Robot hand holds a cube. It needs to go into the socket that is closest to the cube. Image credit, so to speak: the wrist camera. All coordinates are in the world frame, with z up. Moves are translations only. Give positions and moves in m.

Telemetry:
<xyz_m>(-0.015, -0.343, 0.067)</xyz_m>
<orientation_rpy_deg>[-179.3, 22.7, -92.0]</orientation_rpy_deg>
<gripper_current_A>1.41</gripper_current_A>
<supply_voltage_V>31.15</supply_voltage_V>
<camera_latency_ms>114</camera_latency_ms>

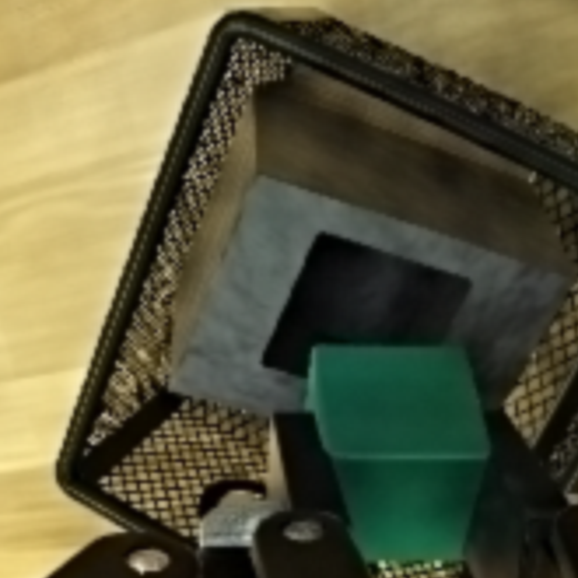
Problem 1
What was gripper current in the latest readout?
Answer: 1.41 A

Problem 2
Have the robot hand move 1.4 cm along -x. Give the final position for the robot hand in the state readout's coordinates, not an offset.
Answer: (-0.029, -0.343, 0.067)
